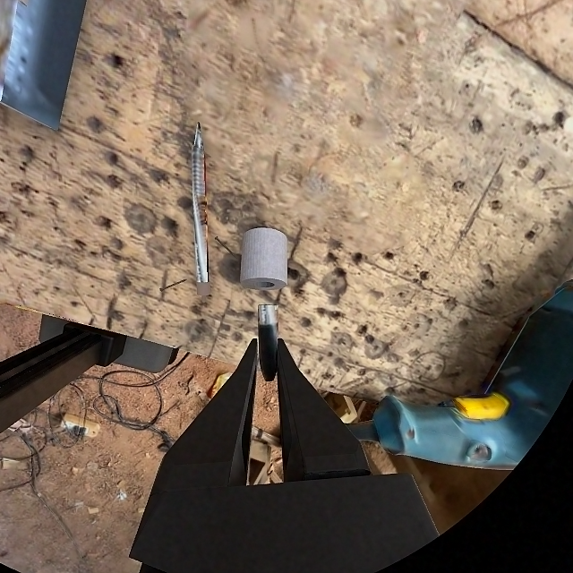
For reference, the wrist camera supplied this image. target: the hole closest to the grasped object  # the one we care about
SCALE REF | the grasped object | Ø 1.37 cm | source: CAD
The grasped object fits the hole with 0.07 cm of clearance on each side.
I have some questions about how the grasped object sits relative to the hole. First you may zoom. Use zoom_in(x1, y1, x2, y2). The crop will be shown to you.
zoom_in(190, 260, 350, 420)
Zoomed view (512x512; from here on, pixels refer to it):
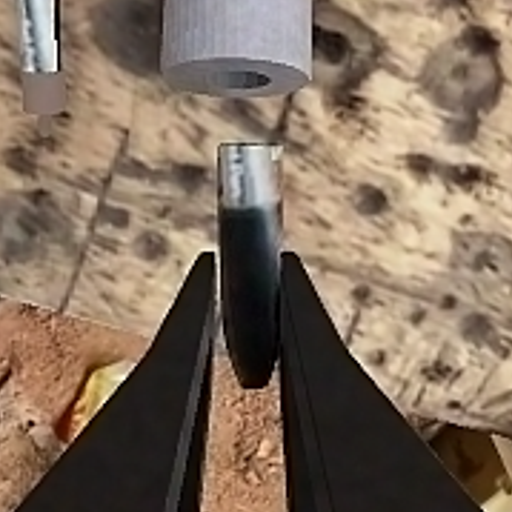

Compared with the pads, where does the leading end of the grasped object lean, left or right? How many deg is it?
Left, 1 deg

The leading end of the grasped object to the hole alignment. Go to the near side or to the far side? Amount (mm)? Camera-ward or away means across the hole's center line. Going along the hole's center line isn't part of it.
Hard to tell from this view: somewhere between 1 mm to the far side and 11 mm to the far side. A closer look or another angle would help.

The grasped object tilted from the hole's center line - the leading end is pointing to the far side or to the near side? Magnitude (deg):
Near side, 12 deg

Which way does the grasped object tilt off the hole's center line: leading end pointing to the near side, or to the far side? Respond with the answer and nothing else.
Near side

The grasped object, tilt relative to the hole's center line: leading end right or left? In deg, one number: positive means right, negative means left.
-1
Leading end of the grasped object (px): (250, 143)
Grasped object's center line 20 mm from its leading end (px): (250, 241)
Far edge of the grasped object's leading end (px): (250, 143)
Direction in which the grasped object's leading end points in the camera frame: [0.00, -1.00, 0.07]
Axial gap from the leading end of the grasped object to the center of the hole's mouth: 15 mm
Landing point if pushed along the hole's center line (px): (252, 76)
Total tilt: 12 deg
